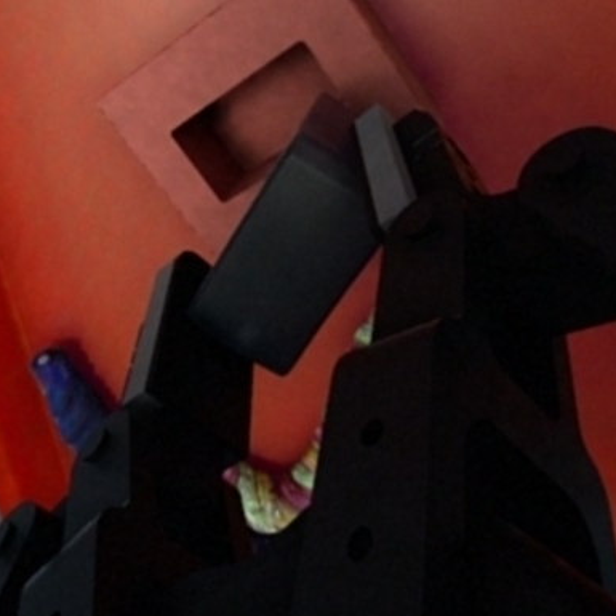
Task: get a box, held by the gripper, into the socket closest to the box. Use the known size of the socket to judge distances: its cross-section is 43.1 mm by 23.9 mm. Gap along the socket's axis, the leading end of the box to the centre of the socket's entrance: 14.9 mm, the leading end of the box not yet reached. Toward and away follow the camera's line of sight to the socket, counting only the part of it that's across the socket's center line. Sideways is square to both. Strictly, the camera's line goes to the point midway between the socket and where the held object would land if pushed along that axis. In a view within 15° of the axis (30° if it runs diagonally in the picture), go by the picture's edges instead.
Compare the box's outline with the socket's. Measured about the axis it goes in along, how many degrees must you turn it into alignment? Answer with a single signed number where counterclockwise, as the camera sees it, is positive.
-24 degrees

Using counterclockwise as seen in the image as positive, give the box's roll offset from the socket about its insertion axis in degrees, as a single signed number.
24

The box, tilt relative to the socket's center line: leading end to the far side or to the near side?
Far side

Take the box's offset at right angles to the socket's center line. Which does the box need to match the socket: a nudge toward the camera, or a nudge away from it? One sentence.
It needs a nudge toward the camera.

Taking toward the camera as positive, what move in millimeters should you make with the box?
0.9 mm

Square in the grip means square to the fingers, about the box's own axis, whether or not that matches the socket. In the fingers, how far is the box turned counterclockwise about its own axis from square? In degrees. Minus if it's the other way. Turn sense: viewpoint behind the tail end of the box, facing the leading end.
20

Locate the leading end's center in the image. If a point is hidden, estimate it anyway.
(317, 187)

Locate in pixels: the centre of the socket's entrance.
(260, 125)

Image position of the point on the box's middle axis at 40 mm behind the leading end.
(289, 260)

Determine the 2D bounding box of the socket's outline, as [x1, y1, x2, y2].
[168, 38, 358, 205]

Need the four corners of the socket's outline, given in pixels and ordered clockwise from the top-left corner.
(168, 132), (302, 38), (358, 118), (223, 205)

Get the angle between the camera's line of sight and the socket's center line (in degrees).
20°

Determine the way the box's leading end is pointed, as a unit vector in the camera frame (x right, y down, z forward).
[0.13, -0.27, 0.95]

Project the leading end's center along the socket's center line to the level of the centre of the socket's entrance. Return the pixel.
(325, 167)
